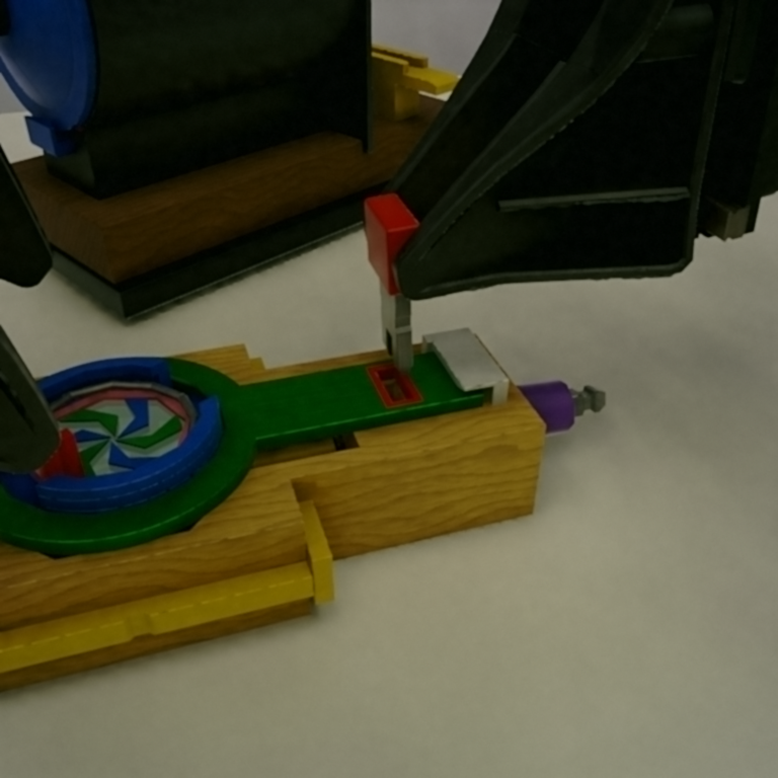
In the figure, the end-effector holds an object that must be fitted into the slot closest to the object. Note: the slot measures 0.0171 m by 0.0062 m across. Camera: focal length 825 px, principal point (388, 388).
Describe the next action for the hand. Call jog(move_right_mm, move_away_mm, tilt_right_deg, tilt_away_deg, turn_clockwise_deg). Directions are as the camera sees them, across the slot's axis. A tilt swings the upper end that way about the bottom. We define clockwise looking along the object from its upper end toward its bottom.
jog(-1.2, -2.7, 2, 2, 0)
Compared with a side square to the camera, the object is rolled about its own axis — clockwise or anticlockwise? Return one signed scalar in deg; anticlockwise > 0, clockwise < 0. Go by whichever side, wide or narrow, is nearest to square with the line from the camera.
17
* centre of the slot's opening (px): (393, 383)
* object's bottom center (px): (397, 363)
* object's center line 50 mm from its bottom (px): (392, 217)
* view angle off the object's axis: 54°
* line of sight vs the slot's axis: 55°
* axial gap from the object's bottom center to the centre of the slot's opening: 6.1 mm
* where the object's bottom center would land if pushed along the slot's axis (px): (397, 378)
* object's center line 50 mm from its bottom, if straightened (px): (399, 214)
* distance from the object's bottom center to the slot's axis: 3.0 mm
